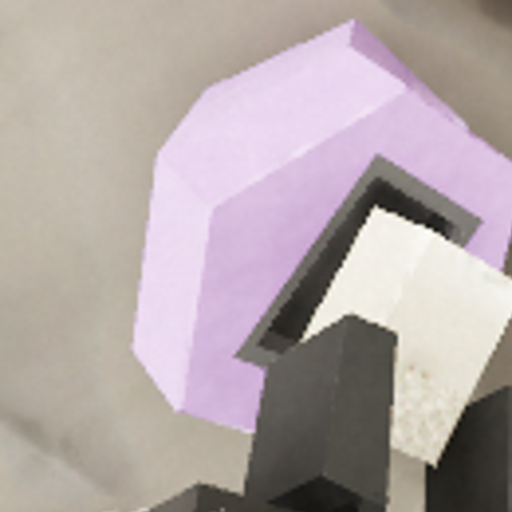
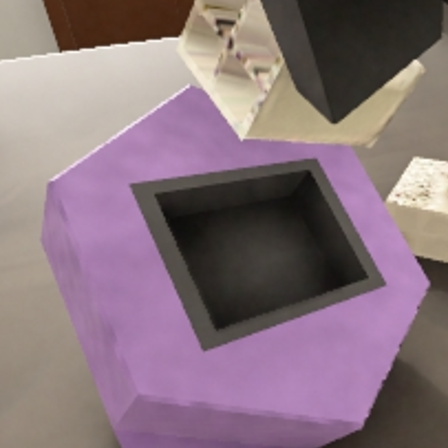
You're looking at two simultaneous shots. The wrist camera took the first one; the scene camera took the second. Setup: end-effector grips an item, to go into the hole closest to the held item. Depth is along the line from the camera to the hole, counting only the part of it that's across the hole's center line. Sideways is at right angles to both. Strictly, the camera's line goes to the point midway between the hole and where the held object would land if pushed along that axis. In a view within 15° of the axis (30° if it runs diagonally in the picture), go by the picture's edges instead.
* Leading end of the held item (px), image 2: [280, 103]
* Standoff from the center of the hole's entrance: 17 mm
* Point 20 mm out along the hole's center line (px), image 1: [444, 358]
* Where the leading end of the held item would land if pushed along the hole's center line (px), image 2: [238, 175]
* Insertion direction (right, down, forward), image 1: [-0.61, -0.40, 0.69]
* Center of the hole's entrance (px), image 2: [269, 239]
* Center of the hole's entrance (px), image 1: [366, 284]
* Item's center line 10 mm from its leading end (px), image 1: [418, 341]
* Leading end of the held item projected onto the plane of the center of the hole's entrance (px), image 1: [312, 255]
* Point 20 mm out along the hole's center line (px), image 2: [329, 160]
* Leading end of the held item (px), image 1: [376, 318]
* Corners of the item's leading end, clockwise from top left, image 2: [175, 49], [307, 76], [370, 149], [242, 141]
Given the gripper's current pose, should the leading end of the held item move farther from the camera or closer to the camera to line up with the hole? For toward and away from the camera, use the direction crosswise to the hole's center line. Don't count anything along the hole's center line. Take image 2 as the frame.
Closer
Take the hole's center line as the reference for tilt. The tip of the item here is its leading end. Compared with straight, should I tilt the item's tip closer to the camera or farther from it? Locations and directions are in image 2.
Farther from the camera.
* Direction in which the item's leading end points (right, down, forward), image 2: [-0.50, 0.64, 0.58]
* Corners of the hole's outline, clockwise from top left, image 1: [375, 175], [465, 230], [358, 384], [256, 345]
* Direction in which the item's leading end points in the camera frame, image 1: [-0.59, -0.15, 0.79]
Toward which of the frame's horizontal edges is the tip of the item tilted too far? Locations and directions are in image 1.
Toward the bottom edge
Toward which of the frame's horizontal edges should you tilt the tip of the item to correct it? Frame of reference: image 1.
Toward the top edge
